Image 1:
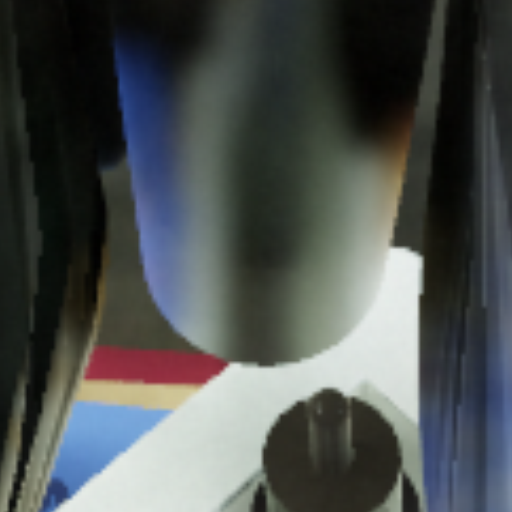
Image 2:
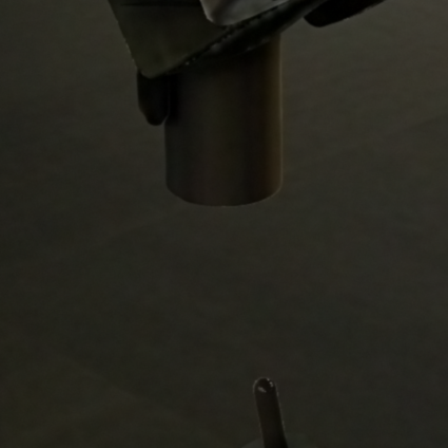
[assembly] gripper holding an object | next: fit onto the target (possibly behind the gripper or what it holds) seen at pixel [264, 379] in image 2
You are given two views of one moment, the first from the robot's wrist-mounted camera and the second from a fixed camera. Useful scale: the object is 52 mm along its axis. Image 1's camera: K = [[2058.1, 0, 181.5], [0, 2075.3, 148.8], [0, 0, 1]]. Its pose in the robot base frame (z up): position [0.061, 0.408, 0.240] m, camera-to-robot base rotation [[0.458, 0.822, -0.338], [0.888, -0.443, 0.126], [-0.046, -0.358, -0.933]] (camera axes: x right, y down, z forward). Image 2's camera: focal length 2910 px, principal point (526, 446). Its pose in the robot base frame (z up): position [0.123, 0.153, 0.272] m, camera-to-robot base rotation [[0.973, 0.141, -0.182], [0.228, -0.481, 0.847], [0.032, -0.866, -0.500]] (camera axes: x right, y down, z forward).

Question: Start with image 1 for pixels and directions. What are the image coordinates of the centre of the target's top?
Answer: (329, 403)
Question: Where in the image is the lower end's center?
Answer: (264, 250)
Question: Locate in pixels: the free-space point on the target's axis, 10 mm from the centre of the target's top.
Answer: (332, 360)
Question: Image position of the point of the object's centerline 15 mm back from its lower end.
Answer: (266, 138)
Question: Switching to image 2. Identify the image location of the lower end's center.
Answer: (224, 184)
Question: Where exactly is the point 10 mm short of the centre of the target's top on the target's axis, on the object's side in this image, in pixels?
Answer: (263, 299)
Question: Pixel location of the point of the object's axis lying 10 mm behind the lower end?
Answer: (222, 96)
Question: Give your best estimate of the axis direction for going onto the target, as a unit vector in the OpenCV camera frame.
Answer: [-0.03, 0.87, 0.50]
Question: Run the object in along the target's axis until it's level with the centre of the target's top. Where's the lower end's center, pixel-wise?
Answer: (228, 386)
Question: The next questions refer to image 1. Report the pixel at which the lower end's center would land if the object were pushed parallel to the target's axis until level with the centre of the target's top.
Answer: (268, 375)
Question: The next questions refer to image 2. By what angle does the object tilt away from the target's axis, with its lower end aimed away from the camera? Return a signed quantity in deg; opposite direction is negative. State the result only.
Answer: -1
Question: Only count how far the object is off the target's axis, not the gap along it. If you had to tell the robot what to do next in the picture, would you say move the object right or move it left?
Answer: I'd say move it right.
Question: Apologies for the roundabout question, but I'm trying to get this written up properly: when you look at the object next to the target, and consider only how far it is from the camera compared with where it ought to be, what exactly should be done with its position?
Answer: Move it farther from the camera
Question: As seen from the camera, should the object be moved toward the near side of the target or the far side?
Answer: far
